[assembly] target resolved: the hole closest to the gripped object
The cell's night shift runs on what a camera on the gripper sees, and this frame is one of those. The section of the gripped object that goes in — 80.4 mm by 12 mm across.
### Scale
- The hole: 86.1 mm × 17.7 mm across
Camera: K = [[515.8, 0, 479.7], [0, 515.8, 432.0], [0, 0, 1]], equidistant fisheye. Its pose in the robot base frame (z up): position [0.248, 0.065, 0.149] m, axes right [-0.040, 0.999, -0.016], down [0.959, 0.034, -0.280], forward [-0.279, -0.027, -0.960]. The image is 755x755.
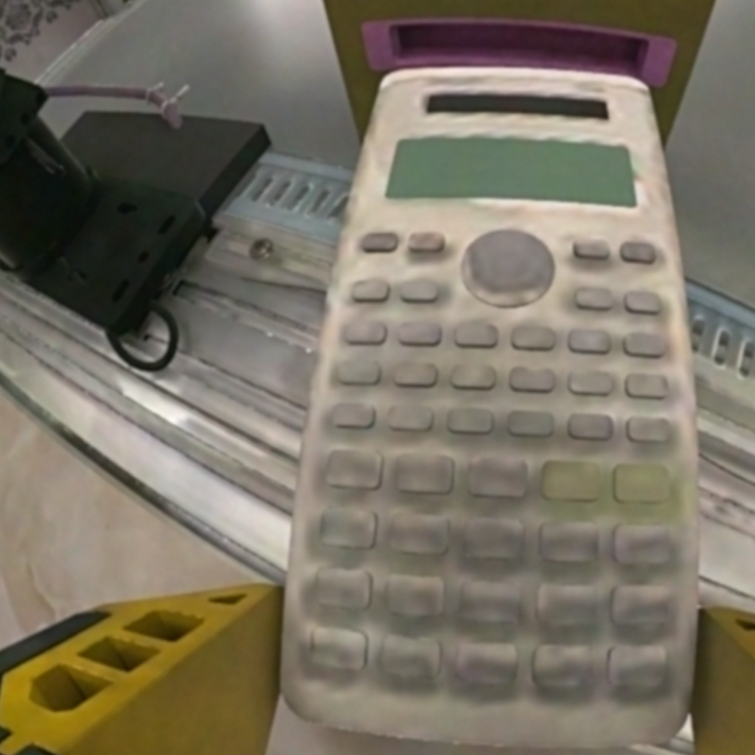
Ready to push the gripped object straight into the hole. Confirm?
Yes. It's lined up and straight, so push it straight in.
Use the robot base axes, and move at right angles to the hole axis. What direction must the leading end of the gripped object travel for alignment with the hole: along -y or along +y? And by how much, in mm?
0 mm
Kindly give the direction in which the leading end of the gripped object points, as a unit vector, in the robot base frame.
[-1.00, 0.02, 0.00]
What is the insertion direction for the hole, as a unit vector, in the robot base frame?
[-1.00, 0.04, 0.00]
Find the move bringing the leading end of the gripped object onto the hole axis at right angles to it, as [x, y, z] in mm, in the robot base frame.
[0.0, 0.3, 1.6]
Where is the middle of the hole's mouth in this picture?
(518, 45)
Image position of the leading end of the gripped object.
(515, 81)
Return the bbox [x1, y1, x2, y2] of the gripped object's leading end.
[392, 68, 638, 105]
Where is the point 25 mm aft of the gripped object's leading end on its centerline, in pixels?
(513, 129)
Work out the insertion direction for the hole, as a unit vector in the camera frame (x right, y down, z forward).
[0.08, -0.96, 0.28]
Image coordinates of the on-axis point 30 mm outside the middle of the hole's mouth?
(515, 94)
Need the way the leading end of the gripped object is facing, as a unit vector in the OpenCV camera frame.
[0.06, -0.96, 0.28]
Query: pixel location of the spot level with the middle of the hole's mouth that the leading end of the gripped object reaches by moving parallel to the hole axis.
(517, 49)
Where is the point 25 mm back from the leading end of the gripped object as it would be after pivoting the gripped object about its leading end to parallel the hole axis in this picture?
(512, 129)
